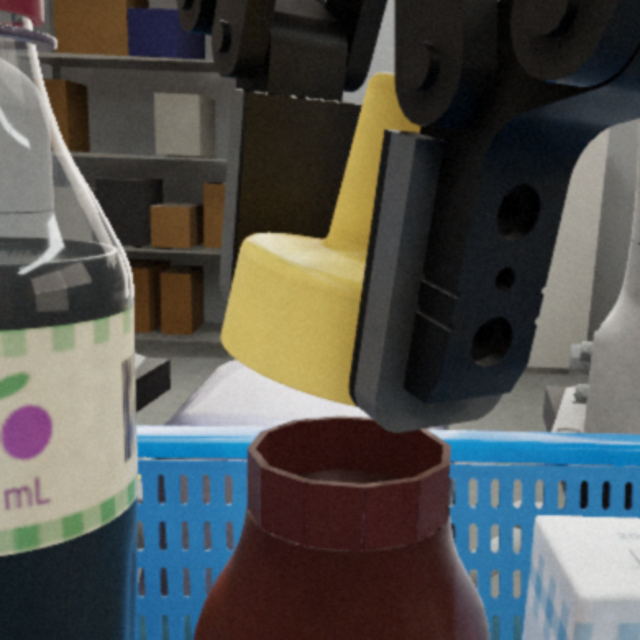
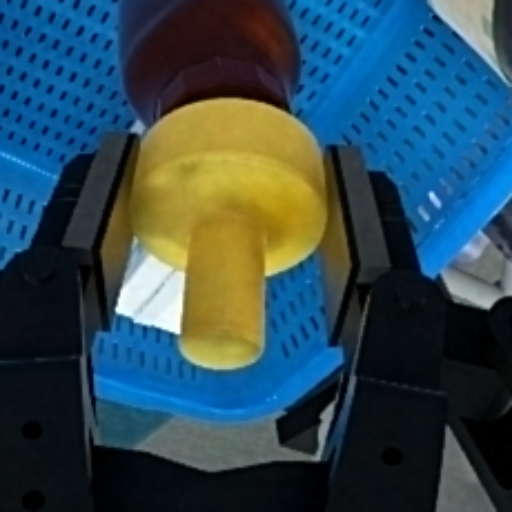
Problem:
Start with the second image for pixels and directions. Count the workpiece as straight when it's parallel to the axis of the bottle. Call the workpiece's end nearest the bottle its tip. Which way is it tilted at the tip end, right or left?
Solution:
right
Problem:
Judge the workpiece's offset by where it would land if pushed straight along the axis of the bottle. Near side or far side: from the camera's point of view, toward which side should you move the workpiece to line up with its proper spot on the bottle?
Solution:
Far side
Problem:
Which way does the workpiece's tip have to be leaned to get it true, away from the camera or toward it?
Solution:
Away
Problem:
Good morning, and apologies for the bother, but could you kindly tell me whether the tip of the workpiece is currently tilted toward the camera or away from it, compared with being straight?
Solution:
Toward
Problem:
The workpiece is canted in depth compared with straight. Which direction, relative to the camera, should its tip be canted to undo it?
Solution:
Away from the camera
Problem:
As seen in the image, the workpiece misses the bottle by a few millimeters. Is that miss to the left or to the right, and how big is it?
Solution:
To the left, 0.6 mm
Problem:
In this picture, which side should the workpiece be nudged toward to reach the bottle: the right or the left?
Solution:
It should be nudged toward the right.
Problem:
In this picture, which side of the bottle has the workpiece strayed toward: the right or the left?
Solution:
It has strayed toward the left.
